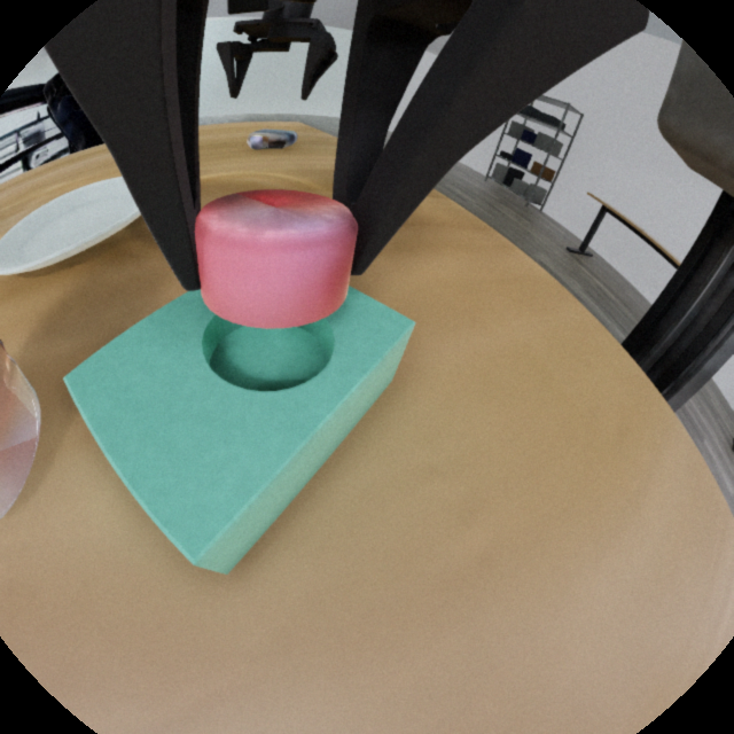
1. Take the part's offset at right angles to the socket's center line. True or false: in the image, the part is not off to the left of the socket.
True
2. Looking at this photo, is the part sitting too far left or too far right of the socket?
It's sitting too far right.
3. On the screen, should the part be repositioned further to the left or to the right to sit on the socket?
It should be repositioned further to the left.
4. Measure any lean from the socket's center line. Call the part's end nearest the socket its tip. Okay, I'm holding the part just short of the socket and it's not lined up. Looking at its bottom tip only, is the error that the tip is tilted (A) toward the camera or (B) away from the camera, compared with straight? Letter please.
A
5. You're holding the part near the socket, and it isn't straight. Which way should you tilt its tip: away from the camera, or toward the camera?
away
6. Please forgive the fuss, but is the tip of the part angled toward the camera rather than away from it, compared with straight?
Yes
